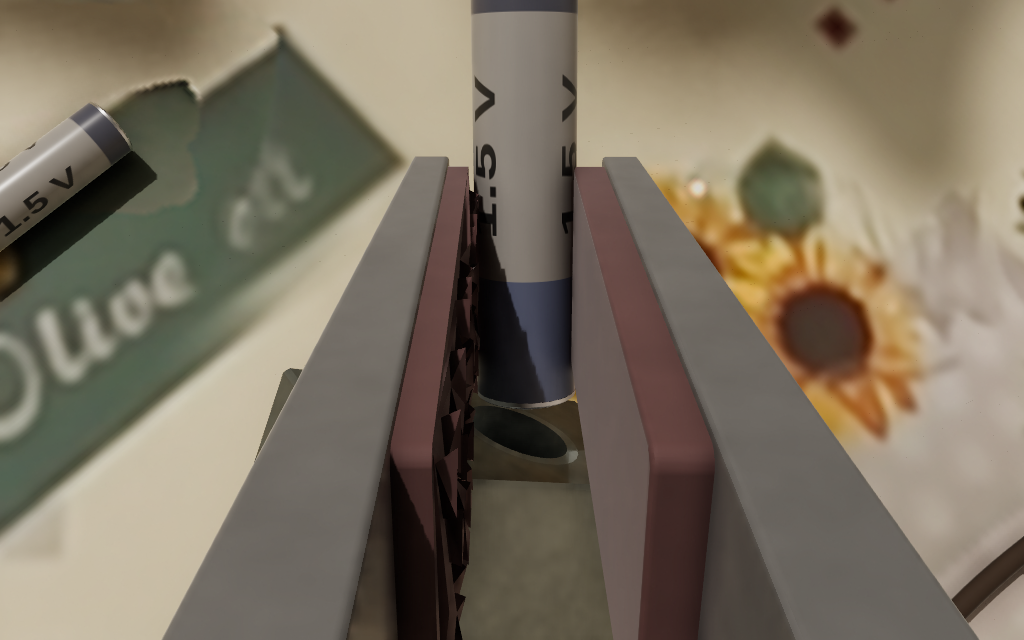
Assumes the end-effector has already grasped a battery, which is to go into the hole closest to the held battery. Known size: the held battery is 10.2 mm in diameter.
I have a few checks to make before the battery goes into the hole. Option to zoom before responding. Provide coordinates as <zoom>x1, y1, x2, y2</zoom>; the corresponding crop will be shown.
<zoom>410, 130, 870, 590</zoom>
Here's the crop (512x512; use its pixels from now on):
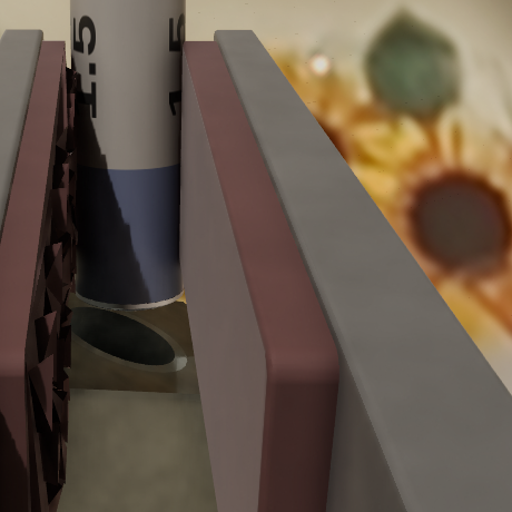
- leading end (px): (129, 306)
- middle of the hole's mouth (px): (119, 335)
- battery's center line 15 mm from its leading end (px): (128, 149)
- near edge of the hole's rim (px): (111, 355)
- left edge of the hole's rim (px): (65, 312)
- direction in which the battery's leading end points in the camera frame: [0.01, 0.97, 0.24]
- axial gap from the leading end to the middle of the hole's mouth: 3.2 mm
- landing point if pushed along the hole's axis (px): (117, 335)
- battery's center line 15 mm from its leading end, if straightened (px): (187, 160)
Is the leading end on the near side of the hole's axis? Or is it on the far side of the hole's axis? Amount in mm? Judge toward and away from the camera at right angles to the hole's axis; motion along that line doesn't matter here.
0.4 mm to the near side
